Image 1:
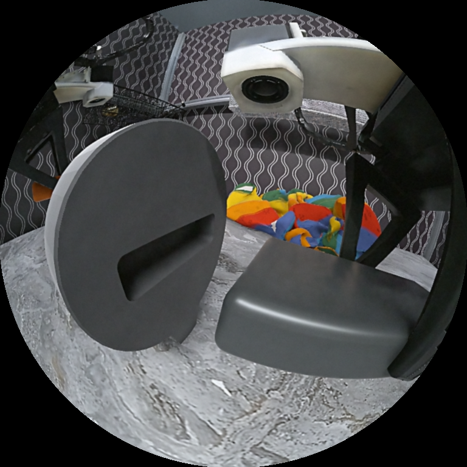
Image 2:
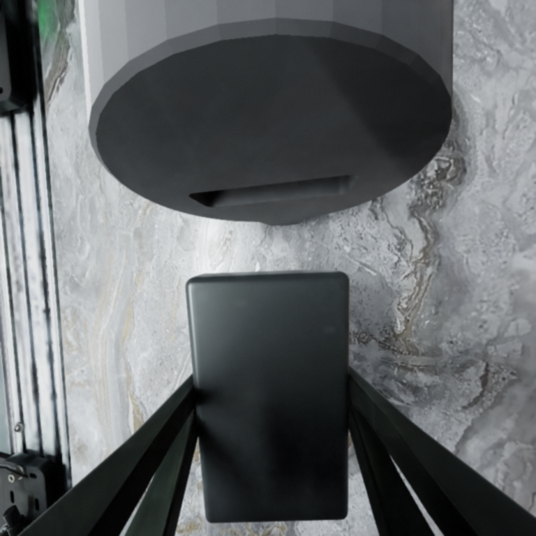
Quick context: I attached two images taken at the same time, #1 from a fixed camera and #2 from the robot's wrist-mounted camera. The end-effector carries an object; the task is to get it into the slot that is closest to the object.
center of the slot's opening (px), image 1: (181, 247)
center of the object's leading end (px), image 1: (251, 270)
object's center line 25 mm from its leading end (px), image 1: (311, 289)
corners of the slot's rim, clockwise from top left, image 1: (114, 259), (215, 212), (213, 240), (129, 305)
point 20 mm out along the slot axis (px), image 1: (218, 259)
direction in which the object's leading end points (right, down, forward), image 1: [-0.92, -0.28, 0.28]
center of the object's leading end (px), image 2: (266, 272)
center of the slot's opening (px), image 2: (269, 194)
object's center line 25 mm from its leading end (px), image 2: (269, 325)
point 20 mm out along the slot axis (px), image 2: (270, 239)
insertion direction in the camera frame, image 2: [-0.03, -1.00, -0.04]
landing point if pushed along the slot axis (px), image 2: (264, 194)
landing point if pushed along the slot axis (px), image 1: (178, 247)
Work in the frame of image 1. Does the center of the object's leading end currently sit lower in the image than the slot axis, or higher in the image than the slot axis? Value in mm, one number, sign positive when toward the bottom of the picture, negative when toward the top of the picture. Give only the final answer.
0.8
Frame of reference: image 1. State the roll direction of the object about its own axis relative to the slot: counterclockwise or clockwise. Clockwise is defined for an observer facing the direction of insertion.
clockwise
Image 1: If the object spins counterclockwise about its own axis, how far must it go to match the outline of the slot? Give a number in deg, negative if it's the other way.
10
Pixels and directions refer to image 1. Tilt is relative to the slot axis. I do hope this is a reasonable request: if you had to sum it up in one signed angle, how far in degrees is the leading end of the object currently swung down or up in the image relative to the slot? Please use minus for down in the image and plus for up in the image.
+3°
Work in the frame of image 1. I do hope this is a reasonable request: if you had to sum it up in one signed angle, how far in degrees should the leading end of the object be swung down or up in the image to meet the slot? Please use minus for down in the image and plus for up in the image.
-3°
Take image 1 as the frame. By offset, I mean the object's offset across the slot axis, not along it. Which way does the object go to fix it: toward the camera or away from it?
Away from the camera, 2.0 mm.
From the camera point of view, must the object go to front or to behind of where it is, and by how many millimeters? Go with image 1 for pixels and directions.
To behind, 2.0 mm
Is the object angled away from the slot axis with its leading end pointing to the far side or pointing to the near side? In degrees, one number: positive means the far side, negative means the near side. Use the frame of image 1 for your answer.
-1
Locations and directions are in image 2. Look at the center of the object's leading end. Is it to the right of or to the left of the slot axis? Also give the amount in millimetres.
2.2 mm left
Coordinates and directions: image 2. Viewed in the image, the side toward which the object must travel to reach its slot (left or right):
Right
